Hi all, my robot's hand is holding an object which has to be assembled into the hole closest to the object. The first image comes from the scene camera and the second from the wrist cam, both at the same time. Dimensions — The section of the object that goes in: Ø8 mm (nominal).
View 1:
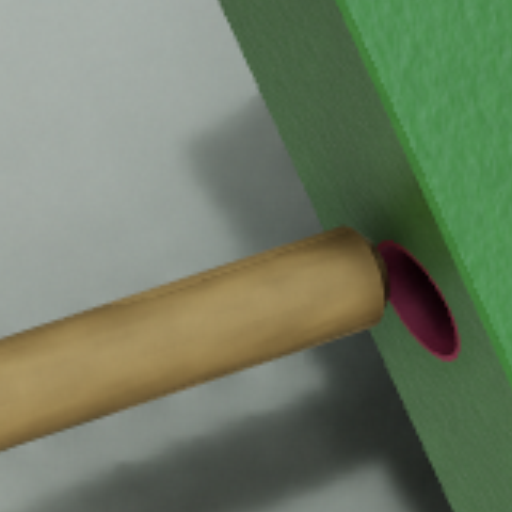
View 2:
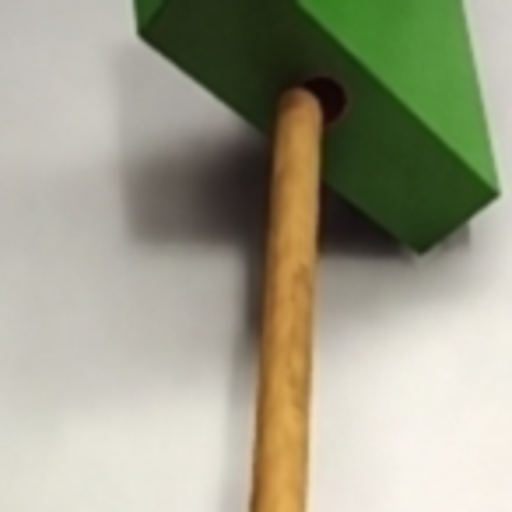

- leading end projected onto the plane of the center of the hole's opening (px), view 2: (298, 100)
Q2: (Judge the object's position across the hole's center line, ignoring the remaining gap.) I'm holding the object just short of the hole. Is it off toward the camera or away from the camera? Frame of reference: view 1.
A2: It's off away from the camera.
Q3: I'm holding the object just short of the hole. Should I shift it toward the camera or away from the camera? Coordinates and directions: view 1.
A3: I should shift it toward the camera.
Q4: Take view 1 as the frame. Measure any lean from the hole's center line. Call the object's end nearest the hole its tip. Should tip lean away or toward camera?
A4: toward
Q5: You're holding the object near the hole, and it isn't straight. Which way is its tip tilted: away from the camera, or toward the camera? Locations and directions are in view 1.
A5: away
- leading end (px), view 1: (371, 271)
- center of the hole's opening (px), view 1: (417, 300)
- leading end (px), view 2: (299, 107)
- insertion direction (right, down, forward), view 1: [0.79, -0.50, 0.35]
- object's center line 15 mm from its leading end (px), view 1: (198, 329)
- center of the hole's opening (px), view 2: (319, 102)
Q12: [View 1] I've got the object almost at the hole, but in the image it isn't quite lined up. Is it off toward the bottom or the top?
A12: top
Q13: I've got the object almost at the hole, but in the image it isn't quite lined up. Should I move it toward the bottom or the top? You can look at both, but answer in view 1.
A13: bottom
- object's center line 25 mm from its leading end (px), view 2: (294, 205)
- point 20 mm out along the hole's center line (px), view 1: (204, 433)
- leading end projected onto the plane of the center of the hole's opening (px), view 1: (386, 261)
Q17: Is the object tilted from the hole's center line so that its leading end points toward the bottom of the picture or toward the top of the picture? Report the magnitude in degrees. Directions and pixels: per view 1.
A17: 12 degrees down
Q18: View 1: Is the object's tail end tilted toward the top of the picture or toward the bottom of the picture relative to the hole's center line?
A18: up
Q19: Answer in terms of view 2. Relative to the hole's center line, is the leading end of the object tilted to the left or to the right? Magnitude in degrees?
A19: 7 degrees right
